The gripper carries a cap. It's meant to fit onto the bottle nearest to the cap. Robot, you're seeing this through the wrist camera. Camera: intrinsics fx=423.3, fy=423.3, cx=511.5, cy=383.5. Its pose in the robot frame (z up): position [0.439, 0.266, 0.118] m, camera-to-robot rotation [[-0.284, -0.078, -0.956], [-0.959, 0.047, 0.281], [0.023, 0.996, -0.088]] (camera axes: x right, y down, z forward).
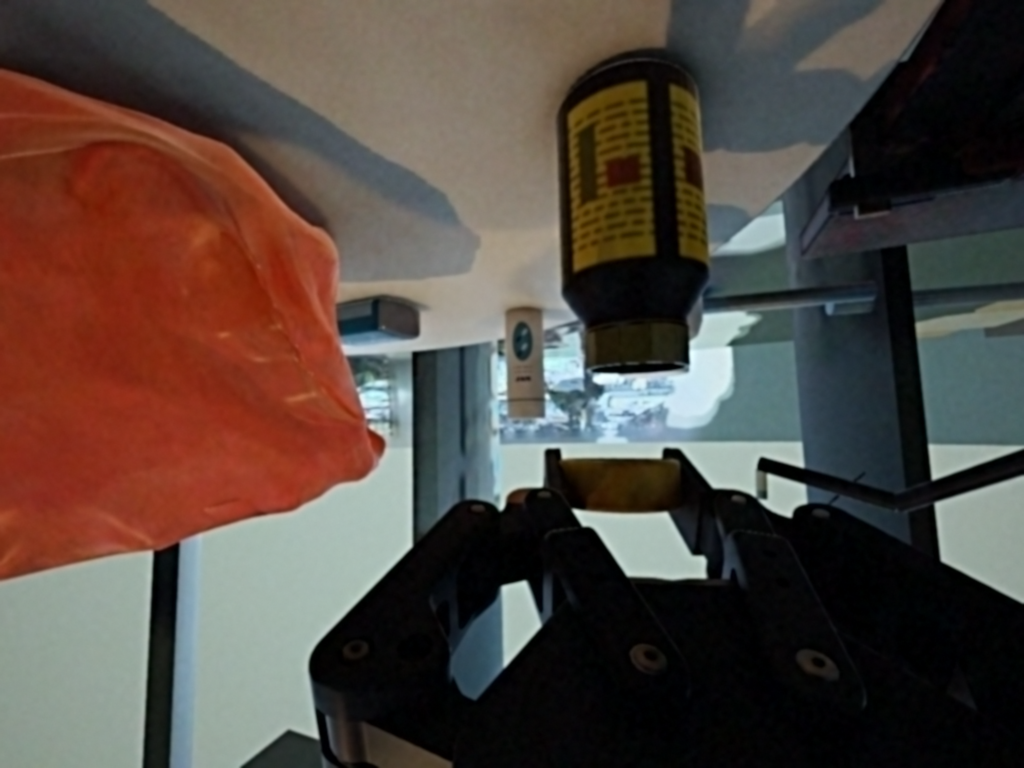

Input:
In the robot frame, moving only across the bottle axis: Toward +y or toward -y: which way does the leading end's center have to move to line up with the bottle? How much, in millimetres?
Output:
-y, 8.3 mm
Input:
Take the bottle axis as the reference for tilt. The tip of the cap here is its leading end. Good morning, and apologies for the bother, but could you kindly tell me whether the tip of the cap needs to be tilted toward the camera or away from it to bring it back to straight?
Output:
Toward
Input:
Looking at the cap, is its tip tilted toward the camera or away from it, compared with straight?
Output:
away
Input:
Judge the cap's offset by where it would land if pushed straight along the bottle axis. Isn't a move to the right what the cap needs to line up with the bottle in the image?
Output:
Yes
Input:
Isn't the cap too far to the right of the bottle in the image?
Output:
No
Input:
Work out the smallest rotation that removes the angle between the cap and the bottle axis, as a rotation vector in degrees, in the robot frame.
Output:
[1, -4, 0]
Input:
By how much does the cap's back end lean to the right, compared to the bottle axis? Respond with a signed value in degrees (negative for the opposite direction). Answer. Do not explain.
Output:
-1
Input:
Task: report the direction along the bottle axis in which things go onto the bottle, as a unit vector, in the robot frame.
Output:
[0.00, 0.00, -1.00]
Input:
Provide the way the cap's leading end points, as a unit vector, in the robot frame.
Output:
[-0.06, -0.01, -1.00]
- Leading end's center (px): (616,458)
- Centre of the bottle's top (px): (636,369)
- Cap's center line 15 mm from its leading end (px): (617,501)
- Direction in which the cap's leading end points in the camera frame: [0.01, -0.99, 0.15]
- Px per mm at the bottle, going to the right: 2.9
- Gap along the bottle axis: 31.4 mm
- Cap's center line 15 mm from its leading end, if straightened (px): (618,501)
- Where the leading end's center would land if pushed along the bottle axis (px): (612,370)
